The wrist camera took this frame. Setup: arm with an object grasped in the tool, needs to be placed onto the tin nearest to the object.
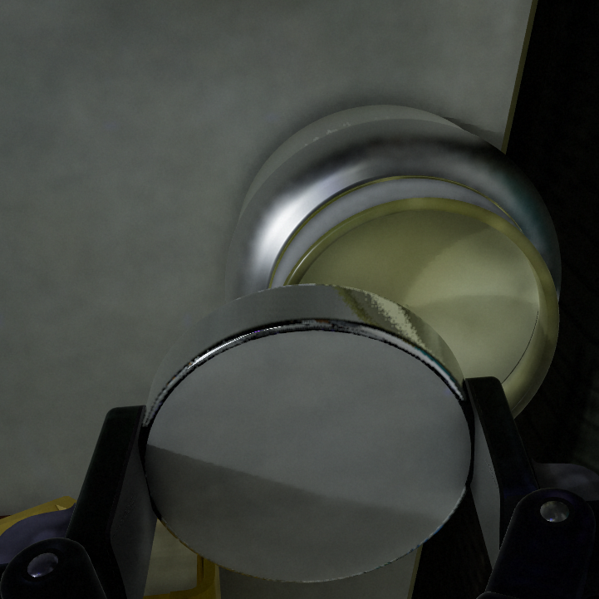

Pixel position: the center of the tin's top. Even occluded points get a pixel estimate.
[419, 340]

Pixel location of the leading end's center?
[311, 420]

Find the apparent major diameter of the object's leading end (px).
321 px

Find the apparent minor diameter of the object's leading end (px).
252 px

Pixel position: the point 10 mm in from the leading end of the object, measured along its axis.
[312, 453]

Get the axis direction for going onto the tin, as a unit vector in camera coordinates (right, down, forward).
[-0.19, -0.37, 0.91]

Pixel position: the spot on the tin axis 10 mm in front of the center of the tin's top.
[429, 363]

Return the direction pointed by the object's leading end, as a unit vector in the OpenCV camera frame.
[-0.12, -0.48, 0.87]

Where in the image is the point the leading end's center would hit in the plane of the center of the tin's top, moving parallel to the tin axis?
[309, 406]

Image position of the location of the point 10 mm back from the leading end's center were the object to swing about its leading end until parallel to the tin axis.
[315, 448]

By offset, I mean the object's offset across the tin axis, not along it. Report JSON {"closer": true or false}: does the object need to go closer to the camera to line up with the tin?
{"closer": true}

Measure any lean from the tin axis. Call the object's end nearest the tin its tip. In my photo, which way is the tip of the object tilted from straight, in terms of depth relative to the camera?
Toward the camera

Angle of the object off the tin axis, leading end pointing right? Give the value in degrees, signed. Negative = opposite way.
5
